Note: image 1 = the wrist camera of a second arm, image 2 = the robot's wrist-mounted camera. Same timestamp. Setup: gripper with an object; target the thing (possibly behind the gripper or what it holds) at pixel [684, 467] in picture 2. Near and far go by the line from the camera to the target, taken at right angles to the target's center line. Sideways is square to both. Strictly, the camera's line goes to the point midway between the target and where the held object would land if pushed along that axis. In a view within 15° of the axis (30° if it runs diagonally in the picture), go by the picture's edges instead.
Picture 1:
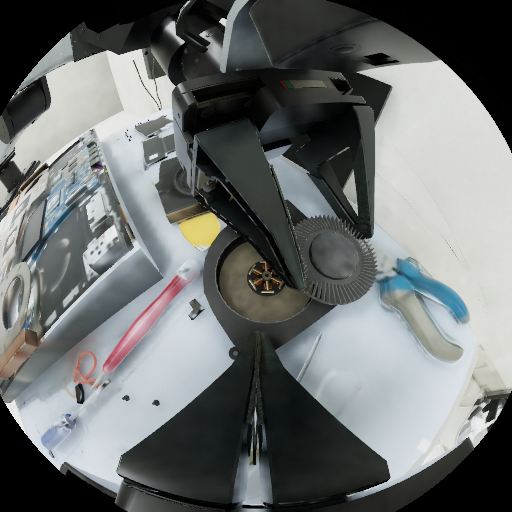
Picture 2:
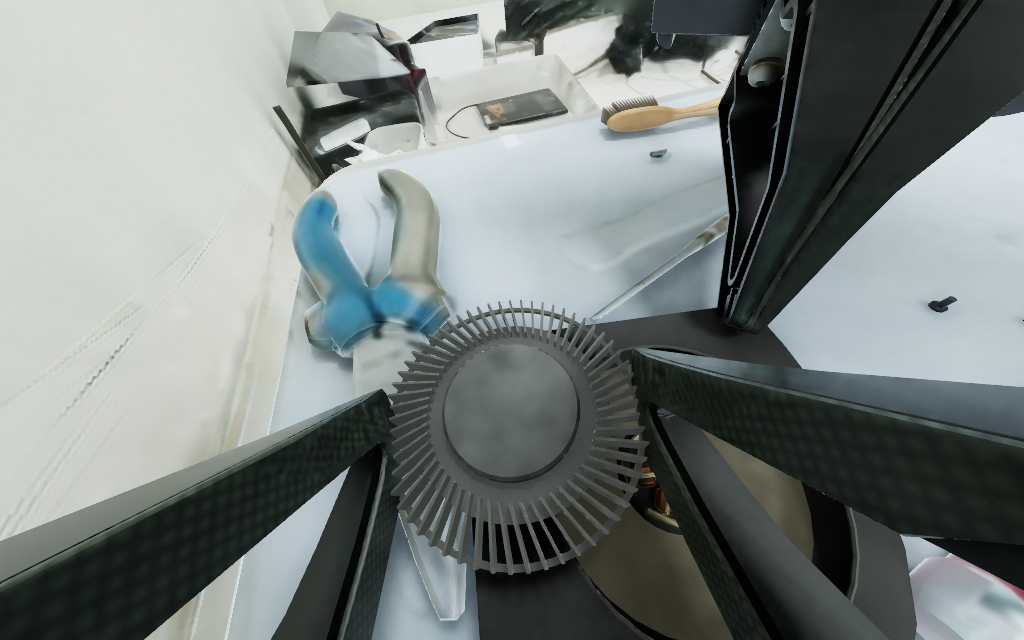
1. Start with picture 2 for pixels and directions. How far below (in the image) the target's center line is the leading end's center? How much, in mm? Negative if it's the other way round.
-12.1

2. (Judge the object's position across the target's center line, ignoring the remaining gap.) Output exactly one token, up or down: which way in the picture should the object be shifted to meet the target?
down

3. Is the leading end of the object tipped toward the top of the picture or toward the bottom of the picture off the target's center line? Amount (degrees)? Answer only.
Down, 1°
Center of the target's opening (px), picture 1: x=267, y=271
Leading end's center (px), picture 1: x=332, y=257
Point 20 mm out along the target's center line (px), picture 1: x=269, y=253
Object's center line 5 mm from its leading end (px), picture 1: x=335, y=253
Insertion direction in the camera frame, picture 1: [0.01, 0.50, 0.87]
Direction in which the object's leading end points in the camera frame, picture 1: [-0.01, 0.49, 0.87]
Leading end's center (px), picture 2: x=512, y=410
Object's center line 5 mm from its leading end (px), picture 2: x=509, y=403
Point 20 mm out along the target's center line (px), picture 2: x=731, y=451
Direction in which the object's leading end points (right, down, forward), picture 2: [0.10, 0.56, 0.82]
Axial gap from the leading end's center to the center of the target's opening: 5.5 mm
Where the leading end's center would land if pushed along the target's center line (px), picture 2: x=513, y=416
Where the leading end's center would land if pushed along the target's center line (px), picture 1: x=329, y=261

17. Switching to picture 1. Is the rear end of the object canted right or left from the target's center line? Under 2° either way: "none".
none
